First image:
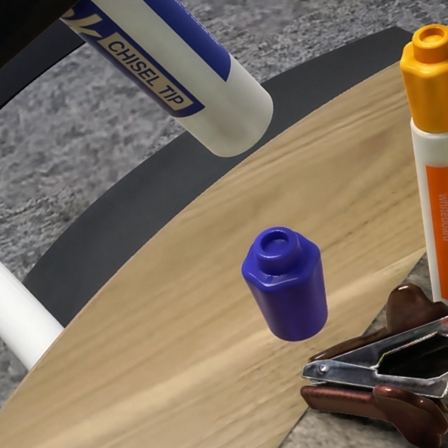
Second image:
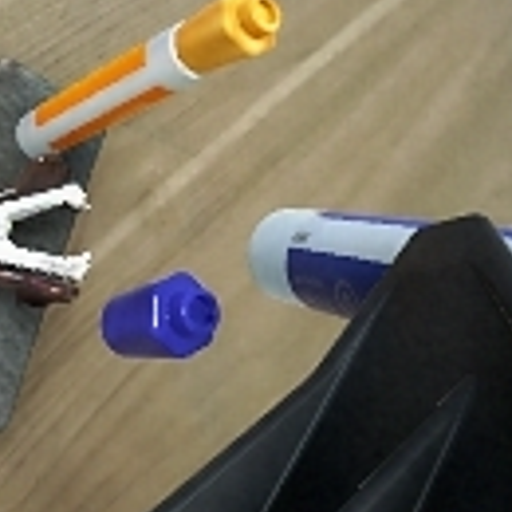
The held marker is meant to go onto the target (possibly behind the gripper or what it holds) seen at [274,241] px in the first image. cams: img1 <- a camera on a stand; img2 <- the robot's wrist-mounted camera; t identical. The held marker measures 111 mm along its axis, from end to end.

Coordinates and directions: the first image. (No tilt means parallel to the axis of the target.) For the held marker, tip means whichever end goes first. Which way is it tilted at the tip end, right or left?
right
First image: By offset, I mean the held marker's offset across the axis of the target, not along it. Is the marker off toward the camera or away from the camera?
away from the camera
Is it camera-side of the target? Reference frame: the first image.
No.
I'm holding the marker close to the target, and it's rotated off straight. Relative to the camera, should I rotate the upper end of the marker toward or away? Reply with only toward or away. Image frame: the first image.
away
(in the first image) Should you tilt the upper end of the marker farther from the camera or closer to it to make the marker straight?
farther
